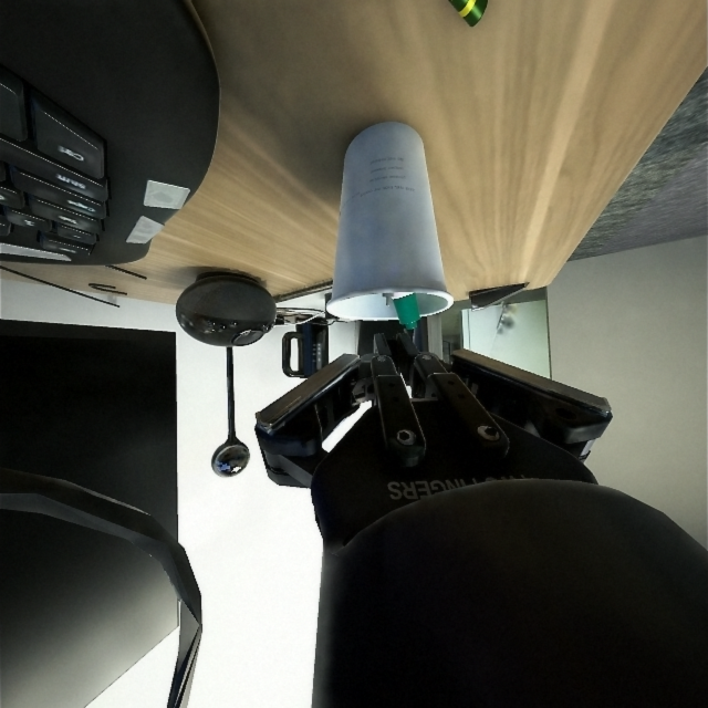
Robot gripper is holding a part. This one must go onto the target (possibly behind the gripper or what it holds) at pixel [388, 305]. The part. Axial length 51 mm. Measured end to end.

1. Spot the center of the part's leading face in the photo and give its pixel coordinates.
[389, 341]
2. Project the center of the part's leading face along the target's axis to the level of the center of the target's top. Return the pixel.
[387, 305]
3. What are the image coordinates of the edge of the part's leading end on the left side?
[380, 341]
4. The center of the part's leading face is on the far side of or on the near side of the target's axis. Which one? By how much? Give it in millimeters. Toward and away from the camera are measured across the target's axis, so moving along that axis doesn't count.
Unclear from this view: probably between 16.0 mm to the near side and 0.0 mm. I'd look again from closer, or from another side.
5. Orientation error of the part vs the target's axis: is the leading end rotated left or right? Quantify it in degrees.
0°
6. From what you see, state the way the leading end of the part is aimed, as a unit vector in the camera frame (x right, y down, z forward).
[-0.03, -1.00, 0.07]
